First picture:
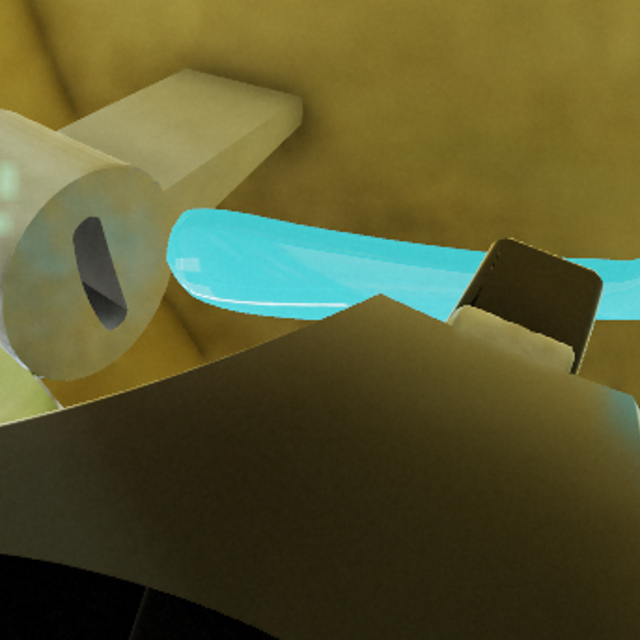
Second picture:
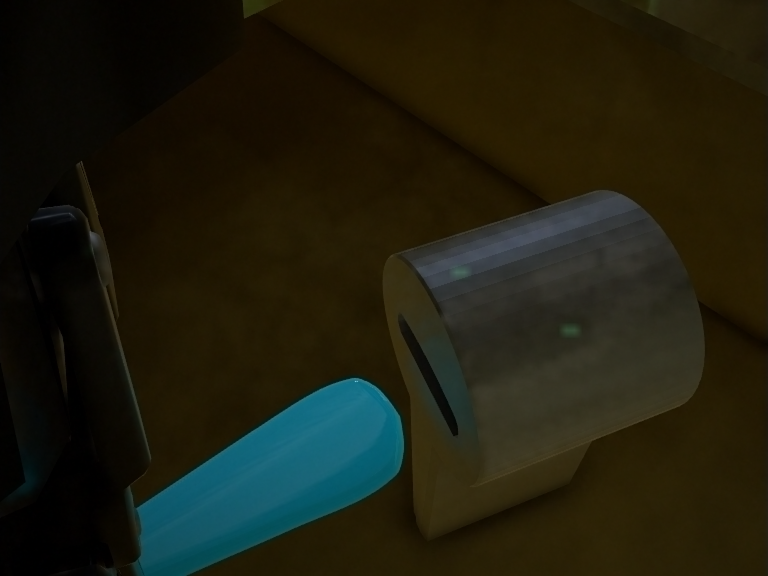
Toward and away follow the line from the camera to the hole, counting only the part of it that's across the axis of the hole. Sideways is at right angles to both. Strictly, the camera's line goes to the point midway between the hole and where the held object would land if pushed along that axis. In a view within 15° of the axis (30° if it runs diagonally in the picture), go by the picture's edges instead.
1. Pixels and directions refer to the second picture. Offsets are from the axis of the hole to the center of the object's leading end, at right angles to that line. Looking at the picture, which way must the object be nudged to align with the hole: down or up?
Up

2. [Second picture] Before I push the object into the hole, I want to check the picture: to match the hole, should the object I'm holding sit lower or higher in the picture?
higher

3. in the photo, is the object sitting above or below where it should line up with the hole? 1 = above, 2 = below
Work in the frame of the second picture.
2

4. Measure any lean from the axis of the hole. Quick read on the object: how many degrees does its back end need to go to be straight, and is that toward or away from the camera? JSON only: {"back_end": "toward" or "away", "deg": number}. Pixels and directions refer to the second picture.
{"back_end": "toward", "deg": 16.1}

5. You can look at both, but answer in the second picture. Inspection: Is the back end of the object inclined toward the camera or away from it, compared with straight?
The back end is inclined 16.1° away from the camera.

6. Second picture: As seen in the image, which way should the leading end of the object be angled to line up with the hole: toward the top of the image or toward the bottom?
bottom

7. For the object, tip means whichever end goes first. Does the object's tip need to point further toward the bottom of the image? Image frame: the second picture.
Yes

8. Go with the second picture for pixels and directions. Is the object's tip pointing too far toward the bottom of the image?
No

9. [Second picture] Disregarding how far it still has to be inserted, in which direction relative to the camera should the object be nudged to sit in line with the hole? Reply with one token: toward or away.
toward
